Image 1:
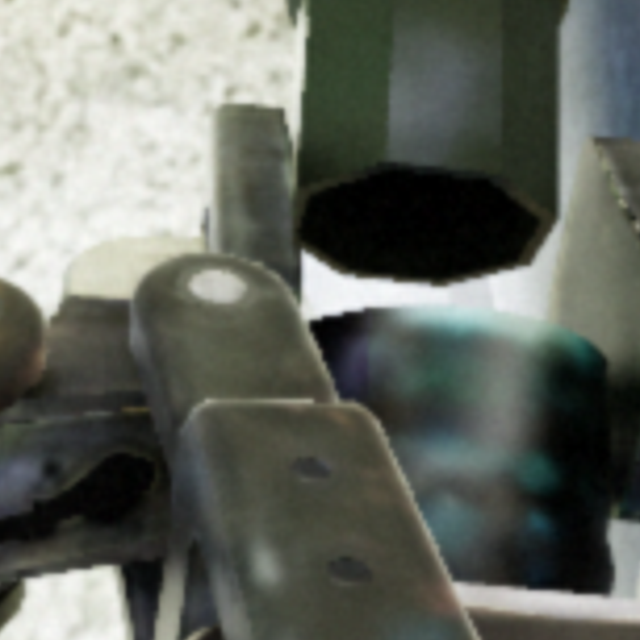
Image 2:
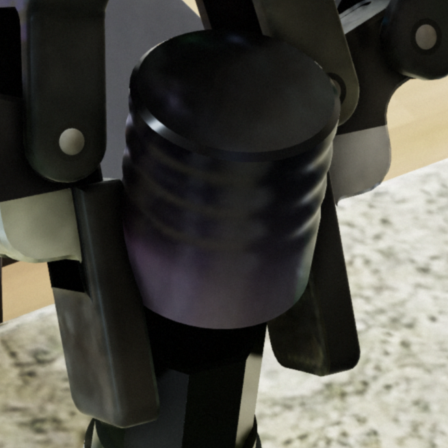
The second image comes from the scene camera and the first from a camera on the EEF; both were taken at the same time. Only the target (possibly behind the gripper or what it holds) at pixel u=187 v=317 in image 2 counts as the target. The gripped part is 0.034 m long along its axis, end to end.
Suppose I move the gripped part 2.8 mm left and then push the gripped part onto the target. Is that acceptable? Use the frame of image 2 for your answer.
Yes. It's already straight, so go ahead.
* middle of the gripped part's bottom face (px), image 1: (432, 371)
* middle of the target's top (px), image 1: (417, 228)
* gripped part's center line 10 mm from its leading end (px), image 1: (430, 476)
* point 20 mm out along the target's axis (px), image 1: (409, 429)
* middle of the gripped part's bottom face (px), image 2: (211, 260)
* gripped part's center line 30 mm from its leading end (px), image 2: (232, 109)
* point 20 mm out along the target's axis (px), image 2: (197, 224)
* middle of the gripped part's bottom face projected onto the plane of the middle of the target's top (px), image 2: (205, 322)
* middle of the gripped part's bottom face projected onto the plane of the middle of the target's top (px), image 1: (436, 240)
